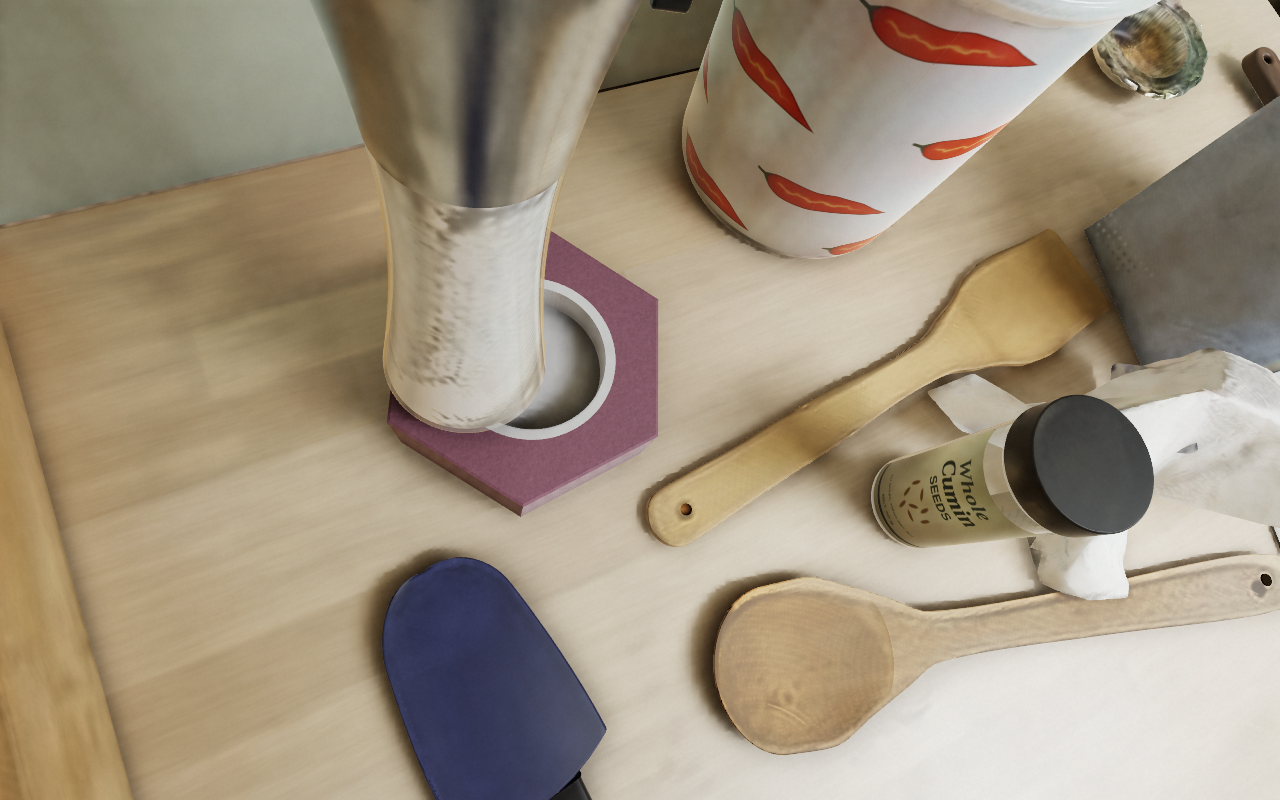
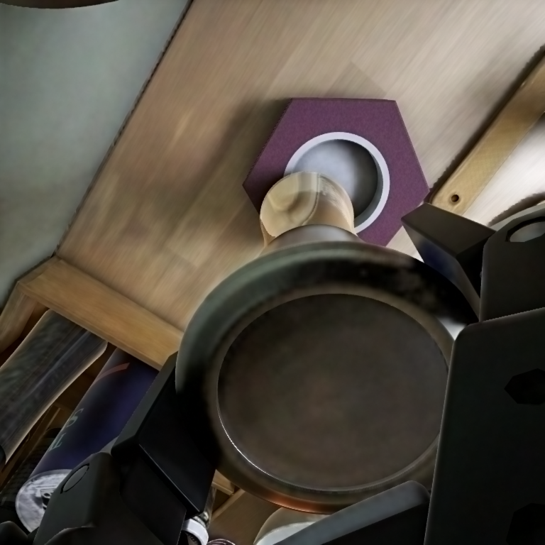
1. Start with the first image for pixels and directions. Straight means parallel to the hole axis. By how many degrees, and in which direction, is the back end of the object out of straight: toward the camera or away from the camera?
6°, away from the camera
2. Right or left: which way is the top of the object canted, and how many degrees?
Right, 3 degrees
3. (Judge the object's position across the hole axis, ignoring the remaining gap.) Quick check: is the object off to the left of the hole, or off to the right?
It's off to the left.
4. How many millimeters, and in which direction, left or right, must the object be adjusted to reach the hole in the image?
25.7 mm, right
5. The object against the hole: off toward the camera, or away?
toward the camera
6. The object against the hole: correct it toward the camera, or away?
away
